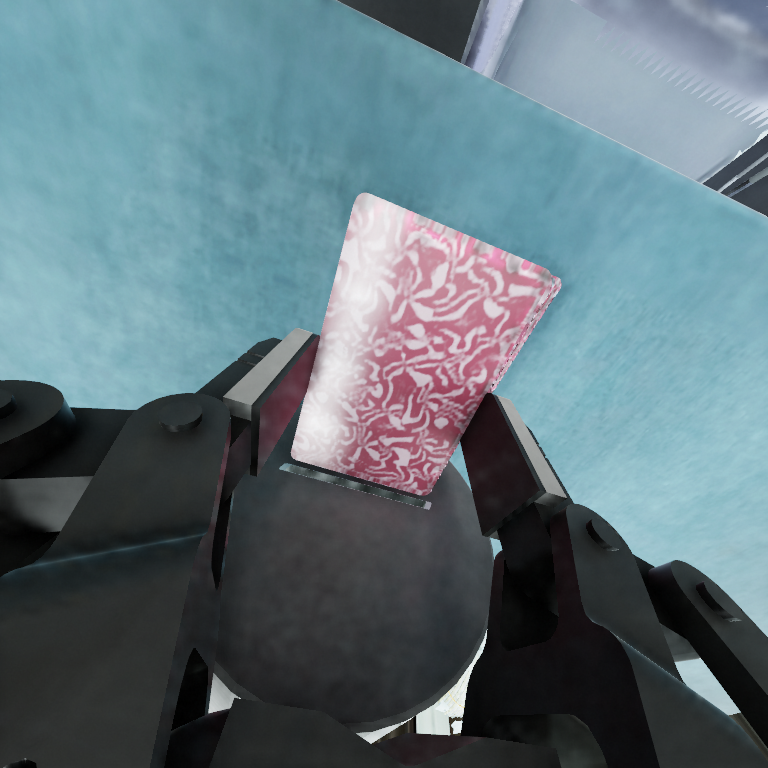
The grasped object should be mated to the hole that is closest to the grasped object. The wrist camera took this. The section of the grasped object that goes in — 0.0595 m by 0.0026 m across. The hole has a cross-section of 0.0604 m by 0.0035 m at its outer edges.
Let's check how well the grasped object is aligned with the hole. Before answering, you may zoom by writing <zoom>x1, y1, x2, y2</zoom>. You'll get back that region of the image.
<zoom>160, 90, 600, 530</zoom>
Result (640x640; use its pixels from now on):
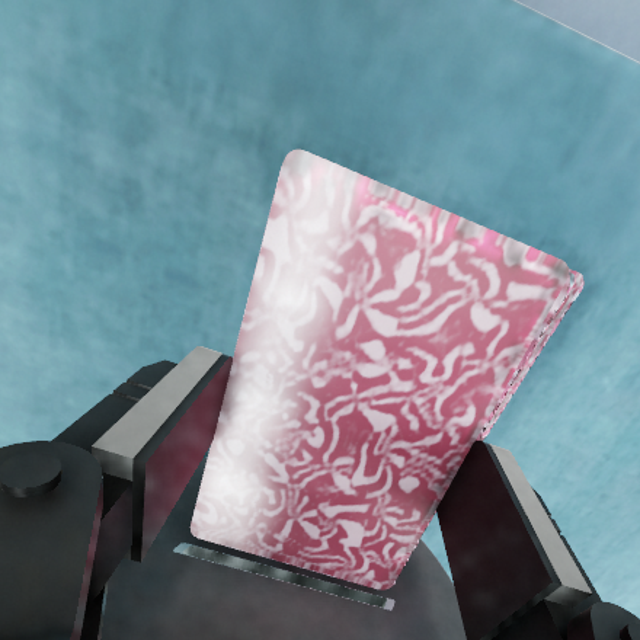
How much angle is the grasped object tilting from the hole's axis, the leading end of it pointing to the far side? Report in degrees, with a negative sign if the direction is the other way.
-5
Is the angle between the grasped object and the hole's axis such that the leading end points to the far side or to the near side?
near side
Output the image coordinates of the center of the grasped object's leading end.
(293, 565)
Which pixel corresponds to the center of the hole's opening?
(289, 577)
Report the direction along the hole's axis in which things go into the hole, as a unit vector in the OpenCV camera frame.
[-0.32, 0.84, 0.44]
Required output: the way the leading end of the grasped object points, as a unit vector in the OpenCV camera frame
[-0.35, 0.87, 0.36]
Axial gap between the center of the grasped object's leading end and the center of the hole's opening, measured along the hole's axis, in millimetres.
5 mm
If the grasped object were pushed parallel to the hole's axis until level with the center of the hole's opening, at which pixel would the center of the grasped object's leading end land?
(288, 577)
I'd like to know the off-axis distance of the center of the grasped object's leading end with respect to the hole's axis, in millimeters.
0
